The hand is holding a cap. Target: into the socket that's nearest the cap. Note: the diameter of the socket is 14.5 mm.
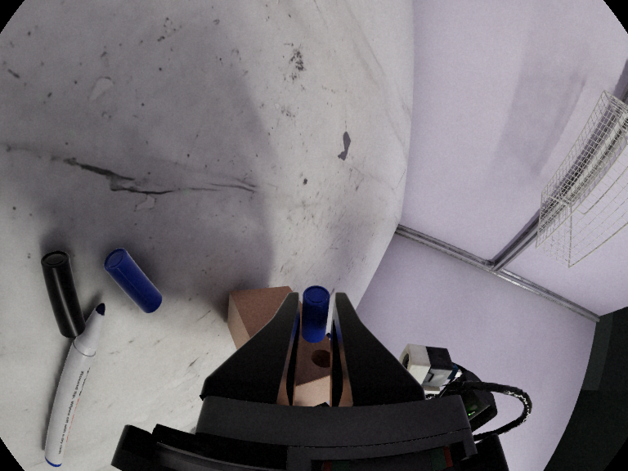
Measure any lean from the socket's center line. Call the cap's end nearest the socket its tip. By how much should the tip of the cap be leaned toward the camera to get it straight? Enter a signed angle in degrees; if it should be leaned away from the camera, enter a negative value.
18°
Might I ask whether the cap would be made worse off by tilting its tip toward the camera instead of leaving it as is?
No
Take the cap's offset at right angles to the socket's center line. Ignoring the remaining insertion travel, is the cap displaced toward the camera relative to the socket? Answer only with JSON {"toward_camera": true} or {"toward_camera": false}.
{"toward_camera": false}
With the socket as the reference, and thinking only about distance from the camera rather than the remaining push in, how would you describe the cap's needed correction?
Closer to the camera
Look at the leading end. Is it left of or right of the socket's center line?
left
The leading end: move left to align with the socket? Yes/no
no
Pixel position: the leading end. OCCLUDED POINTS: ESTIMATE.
(313, 332)
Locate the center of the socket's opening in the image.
(322, 358)
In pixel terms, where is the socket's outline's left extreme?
(311, 354)
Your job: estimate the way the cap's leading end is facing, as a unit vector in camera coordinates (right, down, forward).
[-0.04, 0.80, 0.60]
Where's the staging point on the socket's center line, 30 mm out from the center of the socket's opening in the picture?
(337, 322)
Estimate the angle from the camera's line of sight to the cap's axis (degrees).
31
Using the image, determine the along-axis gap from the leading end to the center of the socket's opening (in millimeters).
15
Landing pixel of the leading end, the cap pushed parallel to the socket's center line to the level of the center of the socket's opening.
(307, 350)
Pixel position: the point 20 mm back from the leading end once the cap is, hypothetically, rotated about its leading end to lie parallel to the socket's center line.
(322, 305)
